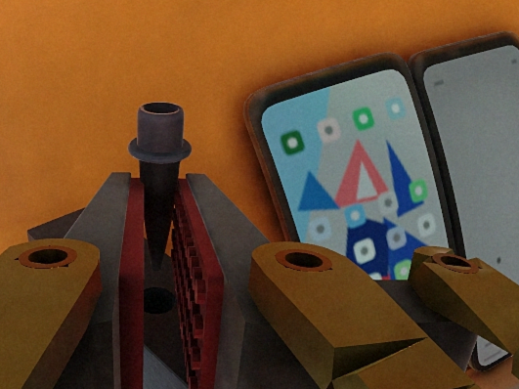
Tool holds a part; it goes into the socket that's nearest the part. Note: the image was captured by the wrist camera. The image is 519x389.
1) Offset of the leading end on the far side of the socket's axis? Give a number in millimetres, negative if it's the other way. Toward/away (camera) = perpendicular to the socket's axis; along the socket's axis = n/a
5

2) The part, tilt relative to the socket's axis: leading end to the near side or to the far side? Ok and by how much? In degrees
near side, 1 degree
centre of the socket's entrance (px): [155, 300]
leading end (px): [156, 269]
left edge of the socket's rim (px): [135, 299]
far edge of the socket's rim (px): [156, 287]
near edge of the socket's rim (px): [155, 314]
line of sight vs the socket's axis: 48 degrees
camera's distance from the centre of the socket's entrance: 11.7 cm
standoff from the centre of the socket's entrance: 6 mm
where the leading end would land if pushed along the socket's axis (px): [156, 285]
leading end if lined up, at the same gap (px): [156, 283]
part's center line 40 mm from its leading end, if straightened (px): [160, 116]
